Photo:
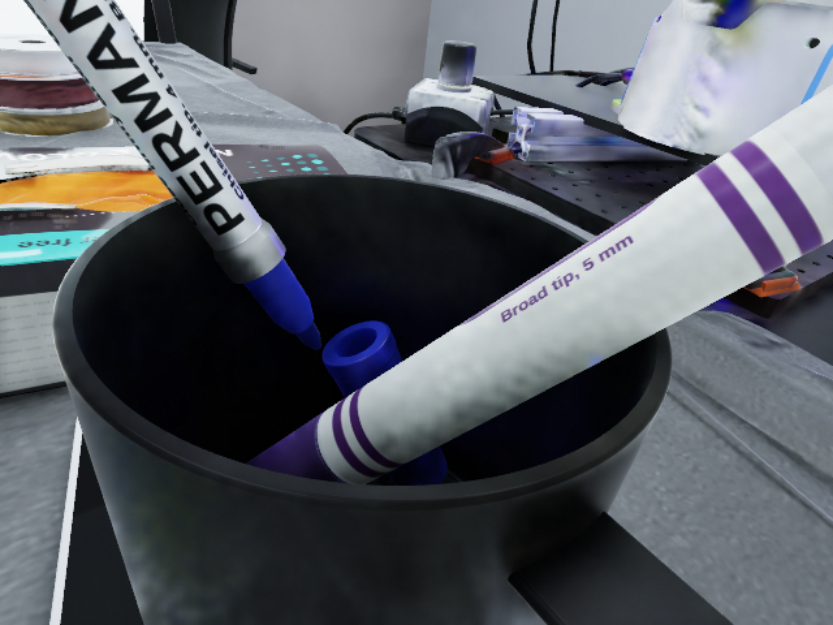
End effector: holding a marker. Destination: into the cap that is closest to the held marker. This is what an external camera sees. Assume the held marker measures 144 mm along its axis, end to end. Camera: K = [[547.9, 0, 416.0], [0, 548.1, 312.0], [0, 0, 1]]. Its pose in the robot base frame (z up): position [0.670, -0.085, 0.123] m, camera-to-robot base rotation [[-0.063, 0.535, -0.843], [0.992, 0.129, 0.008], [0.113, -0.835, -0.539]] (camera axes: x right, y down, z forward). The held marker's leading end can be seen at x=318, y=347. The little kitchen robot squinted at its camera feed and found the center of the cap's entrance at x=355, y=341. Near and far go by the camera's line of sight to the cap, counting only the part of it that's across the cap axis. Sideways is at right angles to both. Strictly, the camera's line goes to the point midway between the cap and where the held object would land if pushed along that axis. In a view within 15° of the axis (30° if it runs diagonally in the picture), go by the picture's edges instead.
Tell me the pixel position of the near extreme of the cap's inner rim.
x=360, y=351
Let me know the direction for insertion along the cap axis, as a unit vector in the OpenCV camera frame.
[0.33, 0.81, 0.49]
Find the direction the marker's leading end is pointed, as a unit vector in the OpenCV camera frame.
[0.38, 0.72, 0.59]
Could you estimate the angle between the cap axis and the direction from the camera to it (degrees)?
61 degrees
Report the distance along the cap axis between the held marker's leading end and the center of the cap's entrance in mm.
3.3 mm
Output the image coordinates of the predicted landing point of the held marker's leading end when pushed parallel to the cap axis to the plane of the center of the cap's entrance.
x=324, y=359
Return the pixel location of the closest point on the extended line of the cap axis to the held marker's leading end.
x=349, y=329
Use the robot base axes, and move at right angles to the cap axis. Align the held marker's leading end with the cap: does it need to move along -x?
Yes
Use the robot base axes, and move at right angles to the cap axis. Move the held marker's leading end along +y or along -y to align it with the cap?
+y
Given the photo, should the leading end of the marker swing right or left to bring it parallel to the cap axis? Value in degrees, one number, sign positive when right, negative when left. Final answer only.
-5
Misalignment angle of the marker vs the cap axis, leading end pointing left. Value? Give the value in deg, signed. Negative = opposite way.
-5
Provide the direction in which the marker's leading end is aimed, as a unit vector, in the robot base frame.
[-0.14, 0.47, -0.87]
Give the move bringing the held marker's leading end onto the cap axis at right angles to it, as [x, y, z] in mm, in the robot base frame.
[-3.9, 5.7, 2.8]
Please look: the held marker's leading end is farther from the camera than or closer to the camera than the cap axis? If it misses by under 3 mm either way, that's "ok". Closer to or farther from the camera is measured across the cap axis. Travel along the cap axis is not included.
ok
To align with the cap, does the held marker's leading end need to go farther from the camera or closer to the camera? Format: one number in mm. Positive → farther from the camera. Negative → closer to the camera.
0.8
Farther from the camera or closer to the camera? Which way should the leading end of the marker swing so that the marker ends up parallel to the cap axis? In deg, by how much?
Closer, 6 degrees
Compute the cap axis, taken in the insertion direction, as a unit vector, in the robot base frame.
[0.00, 0.44, -0.90]
